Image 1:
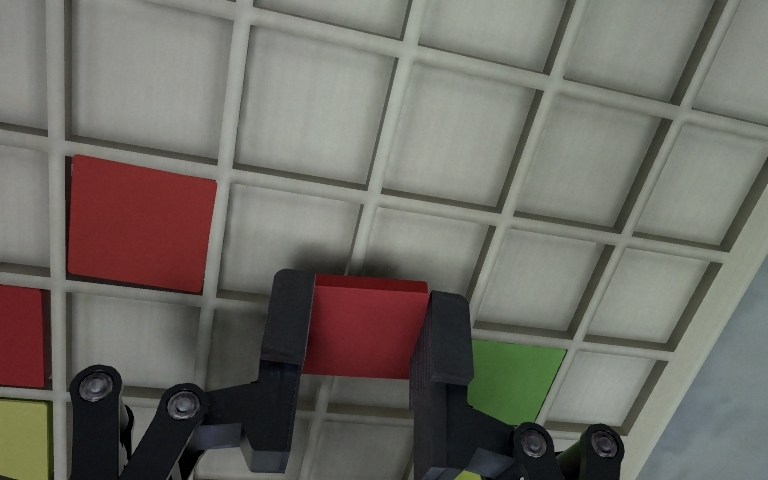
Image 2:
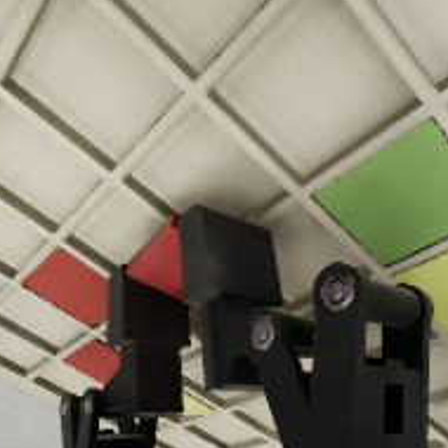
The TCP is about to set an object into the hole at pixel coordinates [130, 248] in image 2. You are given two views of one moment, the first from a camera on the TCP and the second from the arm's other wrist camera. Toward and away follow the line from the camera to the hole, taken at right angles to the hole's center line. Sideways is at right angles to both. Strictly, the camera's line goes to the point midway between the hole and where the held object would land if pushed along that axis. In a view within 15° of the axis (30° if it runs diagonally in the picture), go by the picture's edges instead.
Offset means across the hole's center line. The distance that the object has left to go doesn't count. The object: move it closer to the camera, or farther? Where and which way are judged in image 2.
Farther
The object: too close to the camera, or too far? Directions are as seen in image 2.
Too close
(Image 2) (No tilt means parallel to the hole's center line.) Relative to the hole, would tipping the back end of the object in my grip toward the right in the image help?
No
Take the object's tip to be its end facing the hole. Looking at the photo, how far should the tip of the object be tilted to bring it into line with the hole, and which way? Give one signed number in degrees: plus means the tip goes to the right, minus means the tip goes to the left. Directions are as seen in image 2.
8°
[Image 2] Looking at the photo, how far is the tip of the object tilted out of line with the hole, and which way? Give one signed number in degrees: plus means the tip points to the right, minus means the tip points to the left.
-8°
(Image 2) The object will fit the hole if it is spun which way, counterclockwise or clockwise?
clockwise
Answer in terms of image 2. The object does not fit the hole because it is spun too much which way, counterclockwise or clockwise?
counterclockwise
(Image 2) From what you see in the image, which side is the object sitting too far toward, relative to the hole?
The right
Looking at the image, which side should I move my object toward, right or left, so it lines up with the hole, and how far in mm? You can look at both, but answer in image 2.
Left, 16.1 mm
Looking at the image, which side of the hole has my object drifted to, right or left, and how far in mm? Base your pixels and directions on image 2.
Right, 16.1 mm
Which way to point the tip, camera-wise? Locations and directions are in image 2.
Away from the camera.
